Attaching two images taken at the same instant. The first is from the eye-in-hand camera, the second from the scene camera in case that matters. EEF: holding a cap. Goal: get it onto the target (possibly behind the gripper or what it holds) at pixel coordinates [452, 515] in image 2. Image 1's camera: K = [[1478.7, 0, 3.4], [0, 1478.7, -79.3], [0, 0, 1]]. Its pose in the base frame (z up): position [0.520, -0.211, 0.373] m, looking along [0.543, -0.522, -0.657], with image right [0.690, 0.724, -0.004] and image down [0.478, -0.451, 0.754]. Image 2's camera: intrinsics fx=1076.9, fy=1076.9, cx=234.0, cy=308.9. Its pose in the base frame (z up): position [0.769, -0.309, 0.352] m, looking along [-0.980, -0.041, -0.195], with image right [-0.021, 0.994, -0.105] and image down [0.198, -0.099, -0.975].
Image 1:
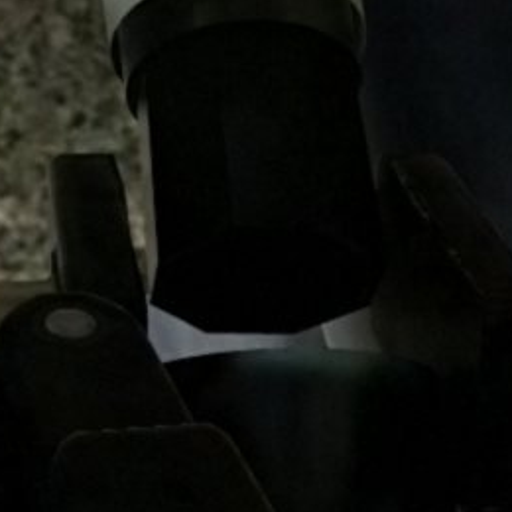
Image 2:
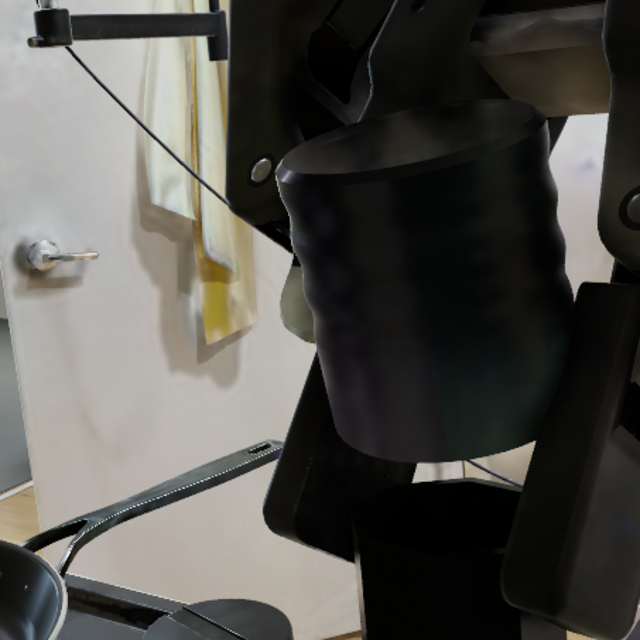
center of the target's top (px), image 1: (267, 283)
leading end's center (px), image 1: (275, 386)
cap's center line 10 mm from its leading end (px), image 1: (285, 494)
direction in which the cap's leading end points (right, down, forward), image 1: [0.00, -0.87, 0.50]
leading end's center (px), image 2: (456, 399)
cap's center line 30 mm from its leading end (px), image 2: (412, 167)
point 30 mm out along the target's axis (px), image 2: (435, 275)
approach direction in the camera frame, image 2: [0.11, 0.98, 0.20]
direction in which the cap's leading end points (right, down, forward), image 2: [0.24, 0.92, 0.32]
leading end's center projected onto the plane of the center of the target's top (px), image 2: (463, 501)
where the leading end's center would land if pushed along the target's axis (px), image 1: (260, 263)

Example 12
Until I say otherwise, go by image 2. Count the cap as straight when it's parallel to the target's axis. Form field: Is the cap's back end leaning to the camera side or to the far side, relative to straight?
The back end leans 9° to the camera side.

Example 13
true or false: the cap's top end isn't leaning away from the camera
true

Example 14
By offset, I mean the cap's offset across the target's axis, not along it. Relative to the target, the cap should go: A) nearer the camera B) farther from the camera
A

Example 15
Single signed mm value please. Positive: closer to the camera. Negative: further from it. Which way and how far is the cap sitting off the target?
-4.4

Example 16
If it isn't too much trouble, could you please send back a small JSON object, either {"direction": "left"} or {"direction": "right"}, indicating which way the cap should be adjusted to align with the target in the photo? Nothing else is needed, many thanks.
{"direction": "left"}

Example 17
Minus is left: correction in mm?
-1.5 mm

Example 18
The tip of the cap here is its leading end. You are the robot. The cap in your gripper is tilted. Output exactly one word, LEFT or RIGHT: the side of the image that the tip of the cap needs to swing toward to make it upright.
LEFT

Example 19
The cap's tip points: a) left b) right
b

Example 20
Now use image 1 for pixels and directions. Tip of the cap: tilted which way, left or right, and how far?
2° to the right

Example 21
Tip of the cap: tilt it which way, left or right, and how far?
2° to the left
